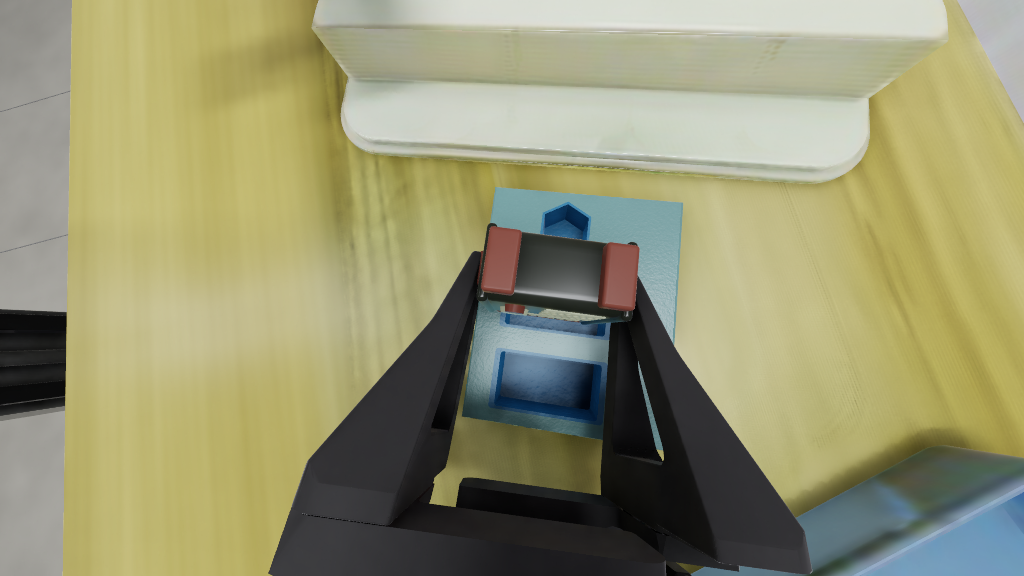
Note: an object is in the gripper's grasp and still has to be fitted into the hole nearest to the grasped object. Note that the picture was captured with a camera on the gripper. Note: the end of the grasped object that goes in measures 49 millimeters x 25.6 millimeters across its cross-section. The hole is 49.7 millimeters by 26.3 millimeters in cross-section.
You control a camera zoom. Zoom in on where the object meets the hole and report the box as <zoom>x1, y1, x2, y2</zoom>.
<zoom>400, 180, 650, 430</zoom>
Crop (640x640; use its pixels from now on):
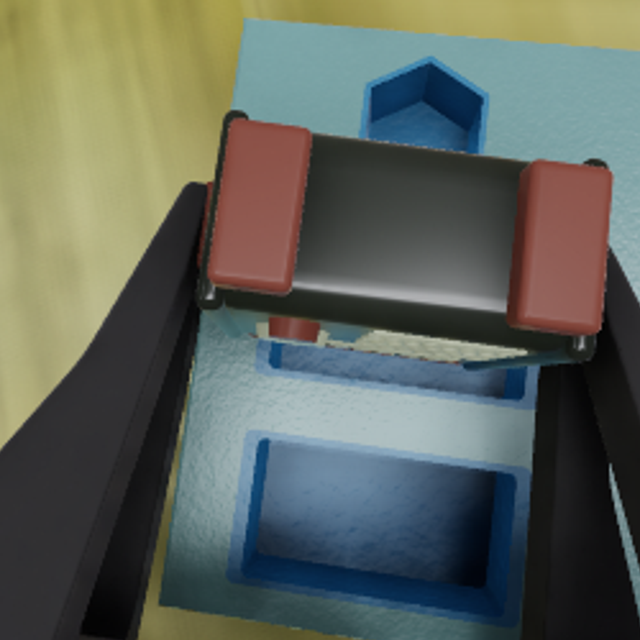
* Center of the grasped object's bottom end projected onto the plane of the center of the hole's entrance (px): (358, 291)
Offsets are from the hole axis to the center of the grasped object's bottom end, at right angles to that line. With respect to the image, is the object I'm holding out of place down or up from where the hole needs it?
up
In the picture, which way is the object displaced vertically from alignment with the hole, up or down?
Up
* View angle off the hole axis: 5.9°
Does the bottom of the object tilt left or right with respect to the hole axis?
Left
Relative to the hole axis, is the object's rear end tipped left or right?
Right
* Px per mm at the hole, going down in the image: 5.1
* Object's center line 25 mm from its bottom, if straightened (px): (357, 270)
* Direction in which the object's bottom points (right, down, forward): [-0.01, 0.14, 0.99]
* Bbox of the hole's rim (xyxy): [267, 238, 536, 401]
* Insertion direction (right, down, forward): [0.09, 0.14, 0.99]
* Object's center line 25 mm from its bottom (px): (373, 271)
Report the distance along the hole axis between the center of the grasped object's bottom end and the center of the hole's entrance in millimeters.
Hard to tell from nearly end-on: about 0 to 14 mm. A side view would settle it.
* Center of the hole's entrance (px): (401, 317)
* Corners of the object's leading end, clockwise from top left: (245, 211), (486, 244), (473, 369), (226, 335)
